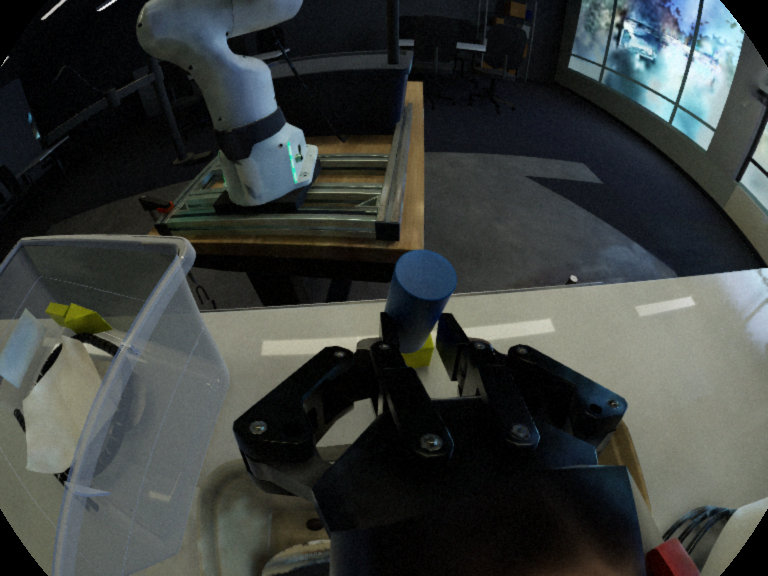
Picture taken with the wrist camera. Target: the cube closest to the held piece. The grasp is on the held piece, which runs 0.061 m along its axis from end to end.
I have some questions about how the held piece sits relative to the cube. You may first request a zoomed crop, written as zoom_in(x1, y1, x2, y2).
zoom_in(340, 230, 500, 390)
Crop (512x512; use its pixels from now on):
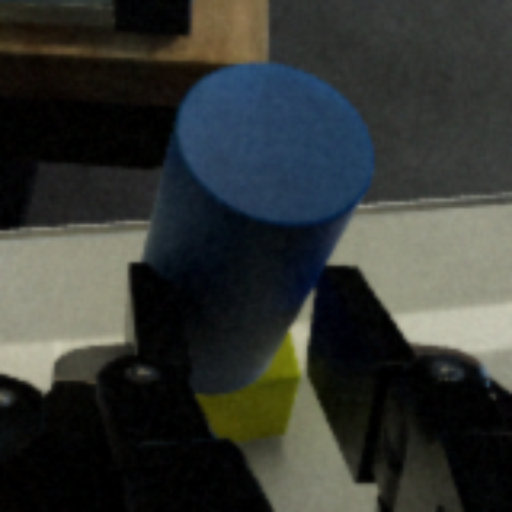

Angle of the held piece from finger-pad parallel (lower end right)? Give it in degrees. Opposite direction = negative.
-3

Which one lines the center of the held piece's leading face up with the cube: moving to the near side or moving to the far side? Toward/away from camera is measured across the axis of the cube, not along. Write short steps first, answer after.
Lower end at [204, 325], cube at [220, 325]
Gap along the axis ≈ 4.0 mm
Pushed straight on, it lands at [203, 336]
Its miss has a component of 11.7 px to the near side
Scale that way ≈ 4.26 px/mm
Offset = 11.7 / 4.26 = 2.7 mm
Answer: Far side

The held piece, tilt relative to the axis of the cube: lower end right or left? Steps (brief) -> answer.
Lower end at [204, 325]
50 mm back along its center line: [264, 182]
If it were straight, that would be at [215, 158]
The difference has a component of 51.0 px right
At about 6.47 px/mm, that's 51.0 / 6.47 = 7.9 mm
Its top leans asin(7.9 / 50) = 9° that way, so its lower end points left
Answer: Left

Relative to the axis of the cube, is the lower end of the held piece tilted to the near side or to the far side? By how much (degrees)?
4 degrees to the far side

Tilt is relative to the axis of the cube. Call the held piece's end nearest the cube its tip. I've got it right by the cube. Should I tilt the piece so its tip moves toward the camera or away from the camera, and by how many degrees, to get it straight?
Tip toward the camera, 4°

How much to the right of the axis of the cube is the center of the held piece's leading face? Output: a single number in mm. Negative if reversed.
-3.1

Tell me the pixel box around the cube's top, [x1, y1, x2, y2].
[141, 260, 303, 396]

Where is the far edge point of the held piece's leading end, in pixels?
[210, 260]

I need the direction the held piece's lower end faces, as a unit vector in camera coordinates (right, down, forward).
[-0.13, 0.56, 0.82]

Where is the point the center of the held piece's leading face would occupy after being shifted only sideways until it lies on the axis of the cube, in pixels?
[221, 315]

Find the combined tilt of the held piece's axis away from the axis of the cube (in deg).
10
